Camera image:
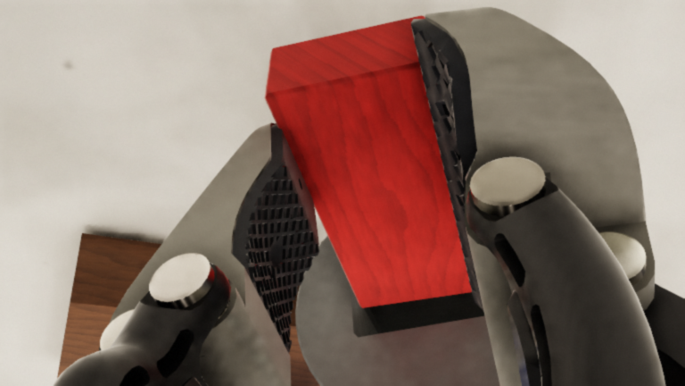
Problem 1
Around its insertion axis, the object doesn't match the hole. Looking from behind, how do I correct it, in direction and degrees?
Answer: Counter-clockwise by 2°
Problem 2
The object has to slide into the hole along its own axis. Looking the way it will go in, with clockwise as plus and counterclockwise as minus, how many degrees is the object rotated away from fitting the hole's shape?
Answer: +2°
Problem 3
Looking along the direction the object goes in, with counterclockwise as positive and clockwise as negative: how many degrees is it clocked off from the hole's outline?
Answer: -2°
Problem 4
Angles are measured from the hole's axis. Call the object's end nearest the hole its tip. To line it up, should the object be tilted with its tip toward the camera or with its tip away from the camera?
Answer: Tilt it 10° with its tip away from the camera.
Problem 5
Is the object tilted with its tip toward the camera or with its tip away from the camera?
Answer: It's tilted 10° with its tip toward the camera.
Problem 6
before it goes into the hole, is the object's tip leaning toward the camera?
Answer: yes
